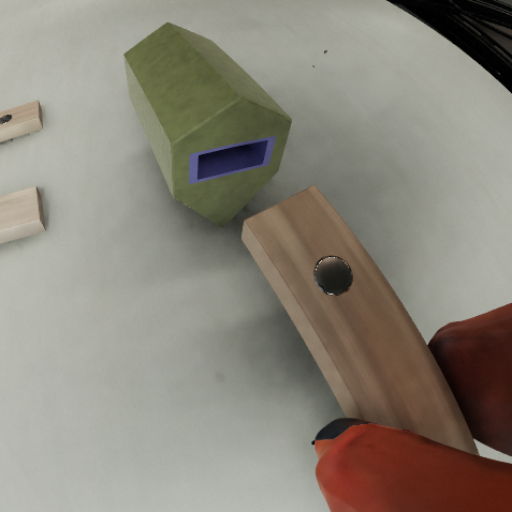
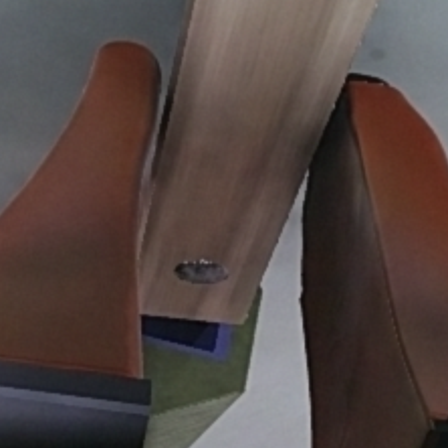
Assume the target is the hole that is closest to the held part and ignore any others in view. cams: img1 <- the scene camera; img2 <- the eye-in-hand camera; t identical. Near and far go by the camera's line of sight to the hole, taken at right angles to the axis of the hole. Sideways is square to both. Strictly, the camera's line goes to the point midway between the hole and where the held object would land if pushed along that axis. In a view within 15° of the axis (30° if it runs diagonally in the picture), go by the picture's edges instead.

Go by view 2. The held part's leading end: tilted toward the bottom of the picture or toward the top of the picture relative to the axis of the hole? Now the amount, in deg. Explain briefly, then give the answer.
Leading end at (186, 297)
50 mm back along its center line: (235, 136)
If it were straight, that would be at (282, 160)
The difference has a component of 23.3 px toward the top of the picture
At about 7.61 px/mm, that's 23.3 / 7.61 = 3.1 mm
Its tail end leans asin(3.1 / 50) = 4° that way, so its leading end points toward the bottom of the picture
Answer: 4° down
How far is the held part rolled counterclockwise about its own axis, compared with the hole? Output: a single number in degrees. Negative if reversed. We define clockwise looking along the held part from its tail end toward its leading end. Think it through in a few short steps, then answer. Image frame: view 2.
Across its leading end, its midline runs from (127, 291) to (244, 304)
Matched to the hole, that would run from (128, 285) to (243, 309)
So it's rolled about 6° counterclockwise
Answer: 6
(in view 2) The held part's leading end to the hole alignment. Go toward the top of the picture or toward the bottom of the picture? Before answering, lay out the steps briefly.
Leading end at (186, 297), hole at (163, 315)
Gap along the axis ≈ 20.4 mm
Pushed straight in, it lands at (157, 338)
Its miss has a component of 23.6 px toward the bottom of the picture
Scale that way ≈ 5.8 px/mm
Offset = 23.6 / 5.8 = 4.1 mm
Answer: Up
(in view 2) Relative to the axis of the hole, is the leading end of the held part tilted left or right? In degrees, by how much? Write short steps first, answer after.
Leading end at (186, 297)
50 mm back along its center line: (235, 136)
If it were straight, that would be at (282, 160)
The difference has a component of 44.8 px left
At about 8.13 px/mm, that's 44.8 / 8.13 = 5.5 mm
Its tail end leans asin(5.5 / 50) = 6° that way, so its leading end points right
Answer: 6° right
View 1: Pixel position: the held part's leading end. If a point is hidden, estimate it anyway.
(277, 210)
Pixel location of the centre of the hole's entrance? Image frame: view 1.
(233, 159)
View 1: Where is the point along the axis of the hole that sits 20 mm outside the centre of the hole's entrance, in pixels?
(271, 222)
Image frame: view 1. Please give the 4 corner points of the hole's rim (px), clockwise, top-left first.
(198, 154), (268, 139), (262, 164), (197, 180)
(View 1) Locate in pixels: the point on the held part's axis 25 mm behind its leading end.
(349, 314)
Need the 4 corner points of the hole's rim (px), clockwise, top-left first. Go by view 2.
(114, 277), (222, 306), (214, 353), (104, 324)
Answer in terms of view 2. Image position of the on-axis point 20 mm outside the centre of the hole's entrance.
(192, 273)
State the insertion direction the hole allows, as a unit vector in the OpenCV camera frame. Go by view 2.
[-0.10, 0.35, 0.93]
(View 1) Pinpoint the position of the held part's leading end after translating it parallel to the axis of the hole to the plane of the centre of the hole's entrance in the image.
(236, 146)
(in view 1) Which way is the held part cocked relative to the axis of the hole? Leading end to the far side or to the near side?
Near side
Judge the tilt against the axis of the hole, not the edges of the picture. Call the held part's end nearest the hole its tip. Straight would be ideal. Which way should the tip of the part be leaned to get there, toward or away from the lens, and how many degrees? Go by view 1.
Away from the lens, 5°
